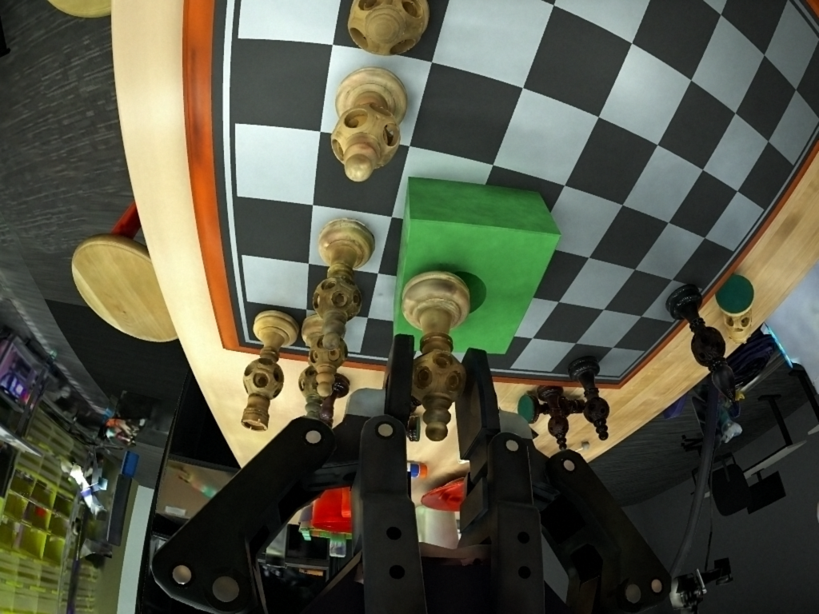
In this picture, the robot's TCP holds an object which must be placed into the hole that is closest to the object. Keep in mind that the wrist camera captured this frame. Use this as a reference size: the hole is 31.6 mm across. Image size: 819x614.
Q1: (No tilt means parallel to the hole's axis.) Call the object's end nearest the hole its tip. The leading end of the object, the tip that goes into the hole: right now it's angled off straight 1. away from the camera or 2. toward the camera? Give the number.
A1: 1
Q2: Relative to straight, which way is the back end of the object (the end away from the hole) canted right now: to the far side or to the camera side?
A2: Camera side
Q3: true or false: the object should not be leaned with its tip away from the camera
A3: true
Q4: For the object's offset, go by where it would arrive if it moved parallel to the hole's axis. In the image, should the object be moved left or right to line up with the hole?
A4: Right
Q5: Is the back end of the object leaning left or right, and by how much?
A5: Left, 3°
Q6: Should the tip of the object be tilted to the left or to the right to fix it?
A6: The tip should be tilted to the left.
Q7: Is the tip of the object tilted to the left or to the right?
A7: The tip is tilted to the right.
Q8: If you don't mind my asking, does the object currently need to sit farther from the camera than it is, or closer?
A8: farther
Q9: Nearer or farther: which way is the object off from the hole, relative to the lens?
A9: Nearer
